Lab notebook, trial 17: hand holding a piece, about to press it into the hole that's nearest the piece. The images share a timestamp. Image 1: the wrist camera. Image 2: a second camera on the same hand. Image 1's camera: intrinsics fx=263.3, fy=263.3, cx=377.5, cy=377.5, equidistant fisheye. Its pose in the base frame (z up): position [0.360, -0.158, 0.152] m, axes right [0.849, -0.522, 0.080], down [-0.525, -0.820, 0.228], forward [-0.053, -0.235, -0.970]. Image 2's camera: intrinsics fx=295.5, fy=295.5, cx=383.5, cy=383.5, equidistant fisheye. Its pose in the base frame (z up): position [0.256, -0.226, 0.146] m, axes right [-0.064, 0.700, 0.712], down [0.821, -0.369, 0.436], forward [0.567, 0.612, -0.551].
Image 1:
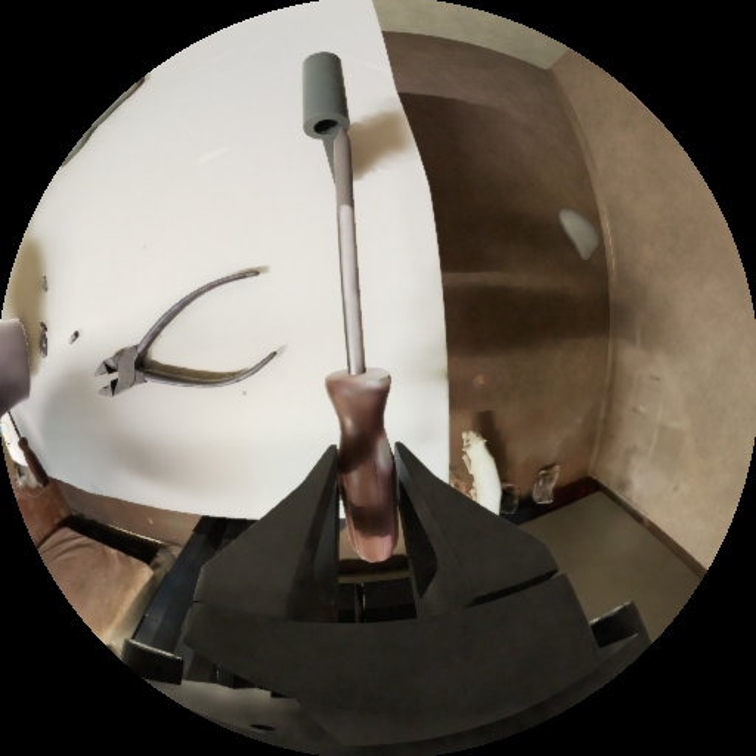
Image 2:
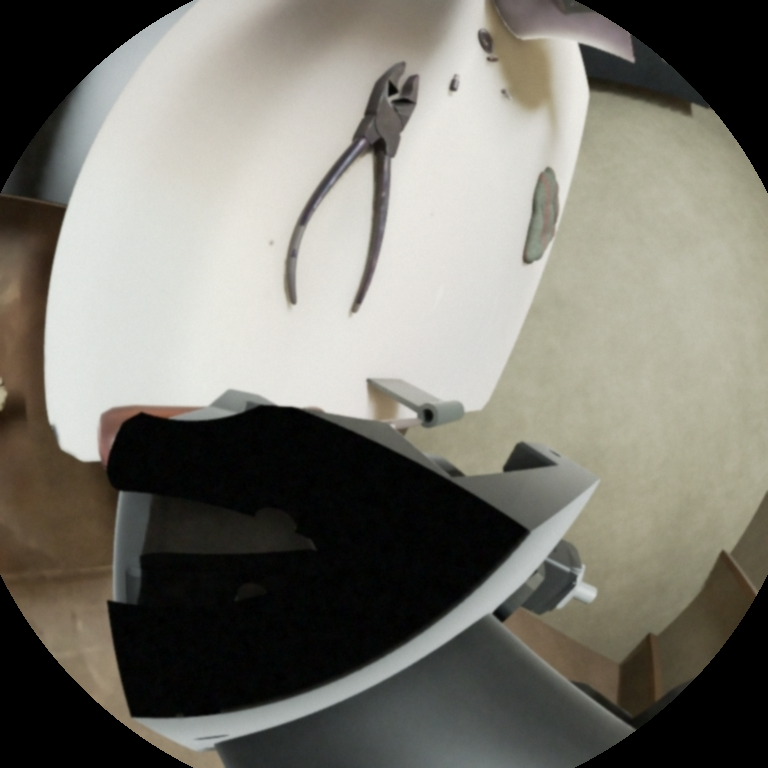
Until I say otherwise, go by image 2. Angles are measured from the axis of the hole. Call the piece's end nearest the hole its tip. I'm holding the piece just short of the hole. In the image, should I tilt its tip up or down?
Up
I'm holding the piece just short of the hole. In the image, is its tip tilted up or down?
Down
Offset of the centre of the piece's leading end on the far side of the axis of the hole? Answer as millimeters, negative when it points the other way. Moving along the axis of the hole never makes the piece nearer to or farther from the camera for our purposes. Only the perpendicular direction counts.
5.1
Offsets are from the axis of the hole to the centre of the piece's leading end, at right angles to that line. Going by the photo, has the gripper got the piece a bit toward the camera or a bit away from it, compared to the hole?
A bit away from the camera, 5.1 mm.
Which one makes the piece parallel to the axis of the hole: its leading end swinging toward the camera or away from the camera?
Toward
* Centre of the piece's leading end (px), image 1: (342, 128)
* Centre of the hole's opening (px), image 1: (326, 127)
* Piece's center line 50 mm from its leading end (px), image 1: (347, 235)
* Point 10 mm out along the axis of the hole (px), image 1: (328, 144)
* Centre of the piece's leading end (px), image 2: (422, 421)
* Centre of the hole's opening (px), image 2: (427, 415)
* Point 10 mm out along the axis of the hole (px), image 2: (420, 416)
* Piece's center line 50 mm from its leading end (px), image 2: (380, 425)
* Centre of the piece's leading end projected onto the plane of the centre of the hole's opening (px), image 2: (422, 421)
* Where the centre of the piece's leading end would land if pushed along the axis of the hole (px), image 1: (341, 127)
